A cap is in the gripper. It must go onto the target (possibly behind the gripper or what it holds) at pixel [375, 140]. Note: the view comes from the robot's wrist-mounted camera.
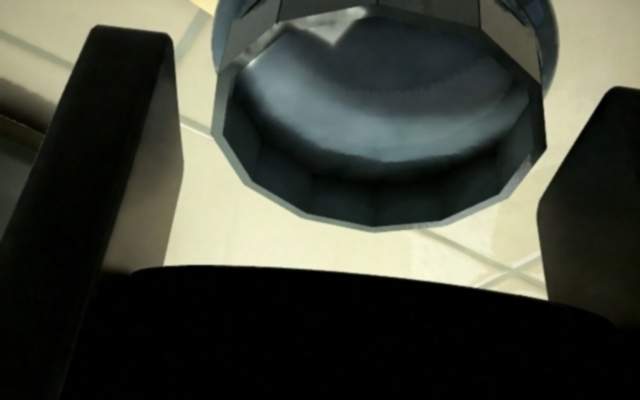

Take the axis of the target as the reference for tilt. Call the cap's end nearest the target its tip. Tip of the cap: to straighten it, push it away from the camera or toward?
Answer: Away
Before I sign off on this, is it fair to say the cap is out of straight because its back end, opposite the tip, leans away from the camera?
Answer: Yes
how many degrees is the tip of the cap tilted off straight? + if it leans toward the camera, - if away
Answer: +22°
